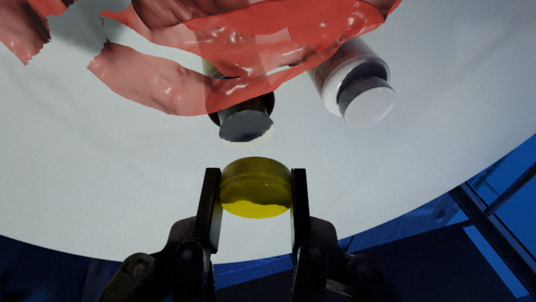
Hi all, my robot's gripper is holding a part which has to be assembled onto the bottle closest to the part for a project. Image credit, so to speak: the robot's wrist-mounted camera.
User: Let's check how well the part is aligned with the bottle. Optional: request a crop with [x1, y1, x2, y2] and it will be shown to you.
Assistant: [200, 90, 340, 230]
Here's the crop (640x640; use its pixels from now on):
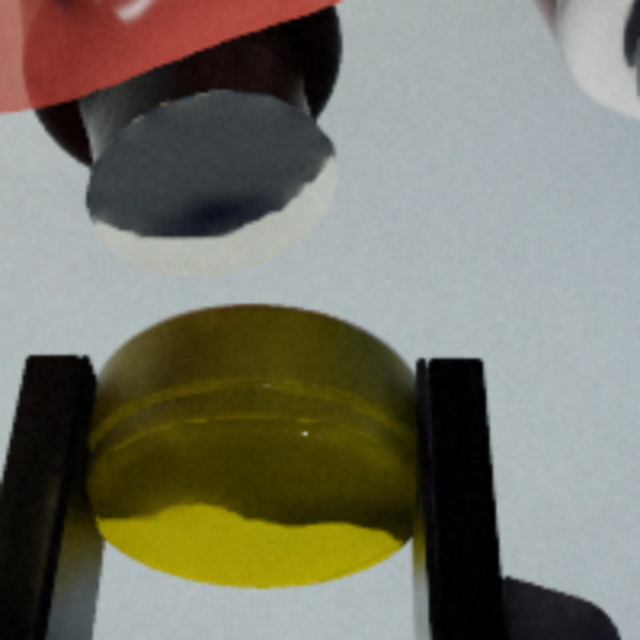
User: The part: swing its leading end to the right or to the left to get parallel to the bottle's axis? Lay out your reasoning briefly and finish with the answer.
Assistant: Leading end at (259, 405)
10 mm back along its center line: (256, 476)
If it were straight, that would be at (274, 474)
The difference has a component of 18.6 px to the left
At about 8.61 px/mm, that's 18.6 / 8.61 = 2.2 mm
Its tail end leans asin(2.2 / 10) = 13° that way, so its leading end points to the right
Final answer: left
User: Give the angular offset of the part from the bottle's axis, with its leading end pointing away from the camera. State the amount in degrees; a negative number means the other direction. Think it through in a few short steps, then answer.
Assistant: If it were straight, the part would be seen about 55° from end-on
It's seen about 56° from end-on
Its tail end leans 56 - 55 = 1° further from the camera, so its leading end points nearer to the camera
Final answer: -1
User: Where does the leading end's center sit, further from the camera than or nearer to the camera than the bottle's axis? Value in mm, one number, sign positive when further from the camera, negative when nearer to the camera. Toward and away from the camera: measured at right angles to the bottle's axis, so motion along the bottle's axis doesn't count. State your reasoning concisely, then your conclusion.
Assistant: Leading end at (259, 405), bottle at (214, 191)
Gap along the axis ≈ 37.1 mm
Pushed straight on, it lands at (212, 193)
Its miss has a component of 1.1 px further from the camera
Scale that way ≈ 5.02 px/mm
Offset = 1.1 / 5.02 = 0.2 mm
Final answer: 0.2
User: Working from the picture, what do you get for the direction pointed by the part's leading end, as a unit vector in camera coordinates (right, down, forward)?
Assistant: [0.01, -0.77, 0.64]
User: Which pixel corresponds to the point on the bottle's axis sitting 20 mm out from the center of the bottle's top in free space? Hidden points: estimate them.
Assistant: (238, 298)
